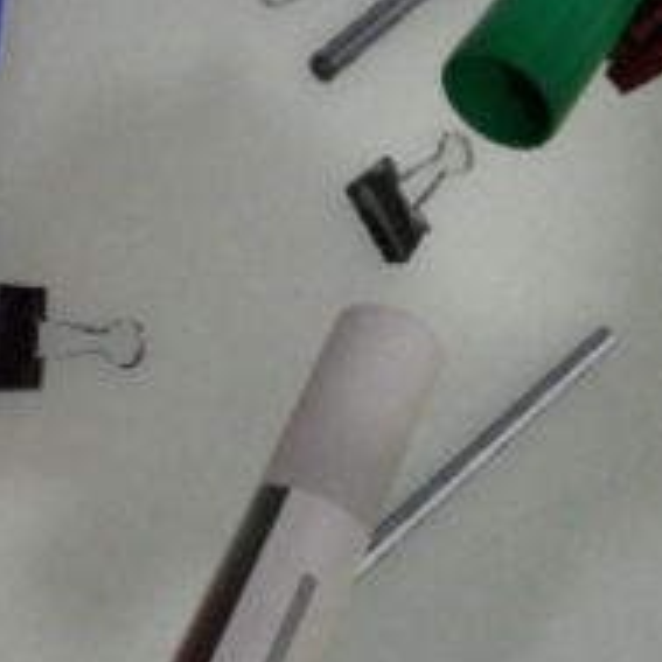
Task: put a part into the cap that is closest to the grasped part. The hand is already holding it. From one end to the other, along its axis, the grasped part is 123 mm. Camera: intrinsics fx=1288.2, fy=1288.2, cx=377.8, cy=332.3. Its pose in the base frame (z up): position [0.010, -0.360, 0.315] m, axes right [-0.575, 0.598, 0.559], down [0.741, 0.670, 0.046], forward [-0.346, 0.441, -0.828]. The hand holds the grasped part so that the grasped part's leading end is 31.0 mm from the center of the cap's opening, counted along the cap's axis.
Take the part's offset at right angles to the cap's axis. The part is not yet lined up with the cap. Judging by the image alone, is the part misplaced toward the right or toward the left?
Toward the right
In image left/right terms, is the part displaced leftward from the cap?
No
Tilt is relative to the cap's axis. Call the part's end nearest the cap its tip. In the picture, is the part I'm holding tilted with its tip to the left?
Yes
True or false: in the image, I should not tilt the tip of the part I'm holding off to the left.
True
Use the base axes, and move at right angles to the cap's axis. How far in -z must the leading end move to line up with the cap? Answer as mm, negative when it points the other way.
-2.2
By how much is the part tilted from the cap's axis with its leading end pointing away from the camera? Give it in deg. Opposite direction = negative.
3
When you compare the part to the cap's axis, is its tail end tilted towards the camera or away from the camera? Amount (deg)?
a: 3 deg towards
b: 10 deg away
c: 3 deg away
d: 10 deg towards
a
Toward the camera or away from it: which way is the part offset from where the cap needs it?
Away
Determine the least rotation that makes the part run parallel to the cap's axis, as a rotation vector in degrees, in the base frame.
[1, 7, -7]
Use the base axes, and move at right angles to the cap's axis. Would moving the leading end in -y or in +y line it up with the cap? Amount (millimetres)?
-y, 7.7 mm
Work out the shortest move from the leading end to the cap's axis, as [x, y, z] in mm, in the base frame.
[-0.2, -7.7, 2.2]
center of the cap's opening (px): x=498, y=101
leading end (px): x=392, y=335
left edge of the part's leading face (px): x=340, y=308
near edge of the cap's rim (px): x=518, y=69
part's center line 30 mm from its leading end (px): x=287, y=568
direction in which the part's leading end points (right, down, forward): [0.37, -0.81, 0.47]
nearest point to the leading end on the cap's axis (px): x=363, y=288
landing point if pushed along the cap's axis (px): x=519, y=150
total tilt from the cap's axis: 10 deg
